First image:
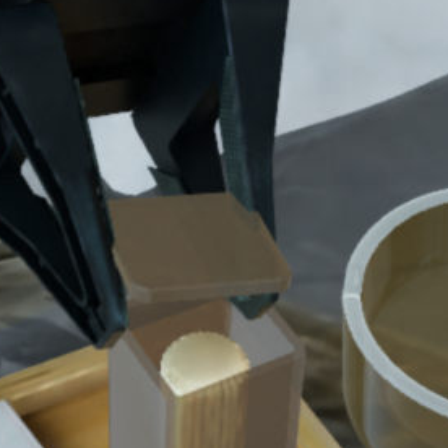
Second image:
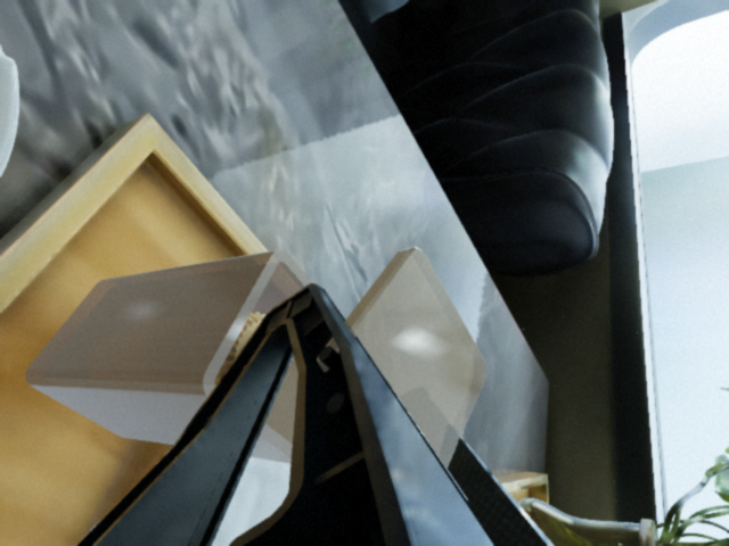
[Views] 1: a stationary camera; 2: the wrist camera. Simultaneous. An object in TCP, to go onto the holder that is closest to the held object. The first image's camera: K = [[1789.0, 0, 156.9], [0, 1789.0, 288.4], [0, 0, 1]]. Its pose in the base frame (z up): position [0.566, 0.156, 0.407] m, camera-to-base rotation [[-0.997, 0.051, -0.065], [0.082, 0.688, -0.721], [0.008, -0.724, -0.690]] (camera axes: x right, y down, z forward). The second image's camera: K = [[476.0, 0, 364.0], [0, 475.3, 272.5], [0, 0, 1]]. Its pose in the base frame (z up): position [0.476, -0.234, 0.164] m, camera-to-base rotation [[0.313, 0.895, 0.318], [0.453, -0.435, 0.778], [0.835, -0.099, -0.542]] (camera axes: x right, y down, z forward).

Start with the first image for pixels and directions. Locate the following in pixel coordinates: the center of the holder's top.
(205, 331)
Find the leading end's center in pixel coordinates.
(191, 251)
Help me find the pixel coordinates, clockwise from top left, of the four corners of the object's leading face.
(92, 212), (244, 202), (295, 291), (133, 304)
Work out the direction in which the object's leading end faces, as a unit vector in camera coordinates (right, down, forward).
[-0.10, 0.81, 0.57]
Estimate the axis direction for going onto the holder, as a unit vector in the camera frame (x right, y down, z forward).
[-0.01, 0.72, 0.69]
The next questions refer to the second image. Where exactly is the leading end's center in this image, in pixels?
(408, 370)
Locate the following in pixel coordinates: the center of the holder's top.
(293, 357)
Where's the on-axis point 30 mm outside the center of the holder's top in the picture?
(405, 357)
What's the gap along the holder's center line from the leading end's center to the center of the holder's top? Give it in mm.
28.9 mm
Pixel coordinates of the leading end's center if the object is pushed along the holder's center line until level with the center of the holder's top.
(303, 368)
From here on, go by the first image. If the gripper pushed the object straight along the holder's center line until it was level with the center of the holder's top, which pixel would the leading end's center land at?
(189, 335)
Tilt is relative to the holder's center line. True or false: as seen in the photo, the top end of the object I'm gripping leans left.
False
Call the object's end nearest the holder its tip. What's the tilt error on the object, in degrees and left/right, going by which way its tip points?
5.1° left
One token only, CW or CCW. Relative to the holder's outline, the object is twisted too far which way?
CW
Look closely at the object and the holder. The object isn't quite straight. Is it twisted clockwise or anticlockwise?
clockwise
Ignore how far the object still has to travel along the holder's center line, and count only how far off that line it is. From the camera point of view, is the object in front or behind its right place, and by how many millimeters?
In front, 1.9 mm
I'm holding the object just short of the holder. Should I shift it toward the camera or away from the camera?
I should shift it away from the camera.
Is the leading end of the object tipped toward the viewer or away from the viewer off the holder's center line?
Toward
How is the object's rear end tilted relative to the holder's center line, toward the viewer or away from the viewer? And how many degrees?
Away, 8.7 degrees
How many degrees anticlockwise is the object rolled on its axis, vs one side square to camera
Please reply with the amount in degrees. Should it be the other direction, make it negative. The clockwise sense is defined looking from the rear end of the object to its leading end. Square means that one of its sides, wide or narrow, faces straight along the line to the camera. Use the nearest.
21.2
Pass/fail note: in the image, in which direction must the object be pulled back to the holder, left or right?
Right
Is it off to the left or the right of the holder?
left
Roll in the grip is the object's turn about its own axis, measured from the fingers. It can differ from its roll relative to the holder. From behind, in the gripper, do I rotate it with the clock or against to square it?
against
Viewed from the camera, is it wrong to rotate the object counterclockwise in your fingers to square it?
No
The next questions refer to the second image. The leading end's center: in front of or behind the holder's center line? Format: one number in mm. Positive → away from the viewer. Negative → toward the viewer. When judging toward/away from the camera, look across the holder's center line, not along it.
3.6
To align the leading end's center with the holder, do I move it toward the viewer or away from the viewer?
Toward
